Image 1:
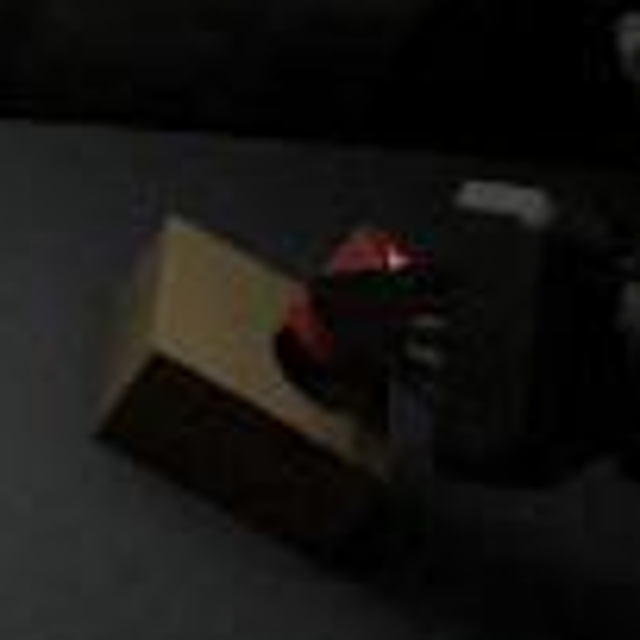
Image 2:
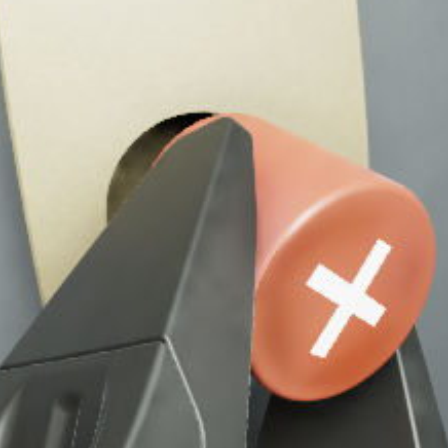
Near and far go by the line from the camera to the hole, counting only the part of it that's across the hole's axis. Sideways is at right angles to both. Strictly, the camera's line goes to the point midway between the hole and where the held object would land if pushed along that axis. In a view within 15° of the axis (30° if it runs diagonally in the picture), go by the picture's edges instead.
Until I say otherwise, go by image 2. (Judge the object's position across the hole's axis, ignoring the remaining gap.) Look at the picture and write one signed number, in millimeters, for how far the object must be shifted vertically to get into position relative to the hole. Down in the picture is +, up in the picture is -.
+1.8 mm
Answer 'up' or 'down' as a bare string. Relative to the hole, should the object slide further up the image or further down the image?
down
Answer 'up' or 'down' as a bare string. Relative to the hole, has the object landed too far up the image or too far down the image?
up
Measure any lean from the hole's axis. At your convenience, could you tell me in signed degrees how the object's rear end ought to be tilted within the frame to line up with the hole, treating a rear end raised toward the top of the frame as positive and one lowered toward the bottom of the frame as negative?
+9°
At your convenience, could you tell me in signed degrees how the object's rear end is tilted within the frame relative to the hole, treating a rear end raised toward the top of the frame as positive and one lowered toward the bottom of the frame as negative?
-9°
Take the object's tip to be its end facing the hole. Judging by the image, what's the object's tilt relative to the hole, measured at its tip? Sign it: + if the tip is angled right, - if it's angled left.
-12°
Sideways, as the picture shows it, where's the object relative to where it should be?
Too far right
